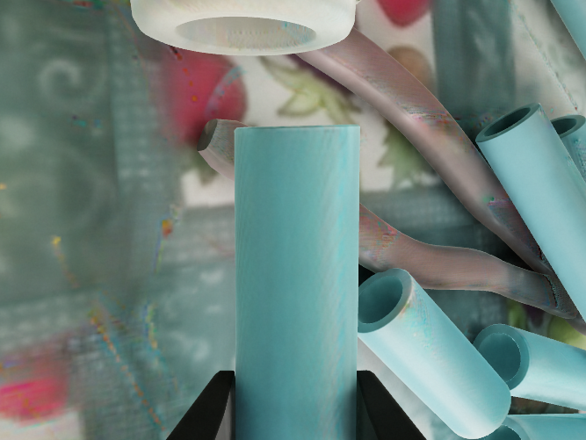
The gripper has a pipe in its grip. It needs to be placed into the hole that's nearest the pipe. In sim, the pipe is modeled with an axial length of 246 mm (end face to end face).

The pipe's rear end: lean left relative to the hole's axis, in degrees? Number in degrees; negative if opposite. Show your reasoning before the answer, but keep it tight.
Leading end at (297, 123)
50 mm back along its center line: (295, 410)
If it were straight, that would be at (297, 416)
The difference has a component of 1.0 px left
At about 5.75 px/mm, that's 1.0 / 5.75 = 0.2 mm
Its rear end leans asin(0.2 / 50) = 0° that way
So: 0
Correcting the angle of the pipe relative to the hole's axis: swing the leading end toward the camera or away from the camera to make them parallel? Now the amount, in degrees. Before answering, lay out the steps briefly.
If it were straight, the pipe would be seen about 84° from end-on
It's seen about 87° from end-on
Its rear end leans 87 - 84 = 3° away from the camera, so its leading end points toward the camera
So: away, 3°
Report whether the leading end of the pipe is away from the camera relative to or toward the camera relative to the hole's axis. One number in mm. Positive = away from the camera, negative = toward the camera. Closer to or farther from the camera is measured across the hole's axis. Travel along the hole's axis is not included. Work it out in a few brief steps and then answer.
Leading end at (297, 123), hole at (246, 35)
Gap along the axis ≈ 13.9 mm
Pushed straight in, it lands at (297, 38)
Its miss has a component of 2.3 px away from the camera
Scale that way ≈ 1.48 px/mm
Offset = 2.3 / 1.48 = 1.6 mm
So: 1.6
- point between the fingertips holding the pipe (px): (294, 396)
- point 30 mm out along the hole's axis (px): (247, 220)
